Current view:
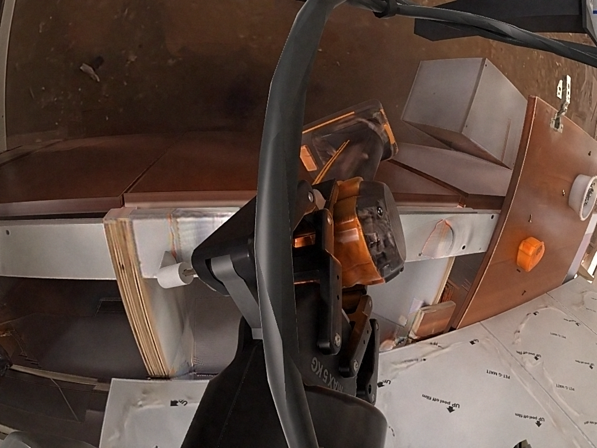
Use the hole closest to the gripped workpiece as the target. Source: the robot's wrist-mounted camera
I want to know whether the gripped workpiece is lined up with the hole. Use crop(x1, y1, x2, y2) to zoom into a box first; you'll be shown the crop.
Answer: crop(140, 210, 240, 310)
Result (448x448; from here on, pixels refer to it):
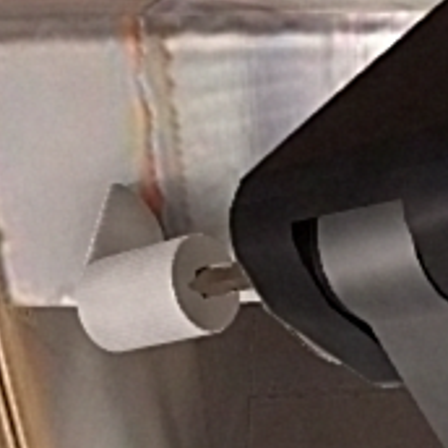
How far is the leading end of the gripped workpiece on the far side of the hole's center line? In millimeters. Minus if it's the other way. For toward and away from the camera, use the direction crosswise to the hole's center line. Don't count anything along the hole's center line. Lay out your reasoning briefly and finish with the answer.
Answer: Leading end at [191, 286], hole at [206, 282]
Gap along the axis ≈ 3.0 mm
Pushed straight in, it lands at [181, 288]
Its miss has a component of 25.6 px nearer to the camera
Scale that way ≈ 3.17 px/mm
Offset = 25.6 / 3.17 = 8.1 mm
=> -8.1
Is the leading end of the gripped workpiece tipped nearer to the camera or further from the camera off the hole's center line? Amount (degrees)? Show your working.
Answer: If it were straight, the gripped workpiece would be seen about 45° from end-on
It's seen about 39° from end-on
Its tail end leans 45 - 39 = 6° nearer to the camera, so its leading end points further from the camera
=> Further, 6°
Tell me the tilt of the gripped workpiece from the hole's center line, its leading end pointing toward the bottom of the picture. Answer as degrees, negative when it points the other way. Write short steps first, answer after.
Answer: Leading end at [191, 286]
10 mm back along its center line: [220, 279]
If it were straight, that would be at [223, 278]
The difference has a component of 0.5 px toward the bottom of the picture
At about 4.88 px/mm, that's 0.5 / 4.88 = 0.1 mm
Its tail end leans asin(0.1 / 10) = 1° that way, so its leading end points toward the top of the picture
=> -1
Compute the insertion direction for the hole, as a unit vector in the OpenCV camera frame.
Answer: [-0.91, 0.26, 0.34]
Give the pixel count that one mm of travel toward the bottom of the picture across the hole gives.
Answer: 4.6
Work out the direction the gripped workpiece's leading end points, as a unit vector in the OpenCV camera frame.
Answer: [-0.86, 0.25, 0.44]
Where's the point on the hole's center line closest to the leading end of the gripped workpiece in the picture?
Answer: [216, 280]
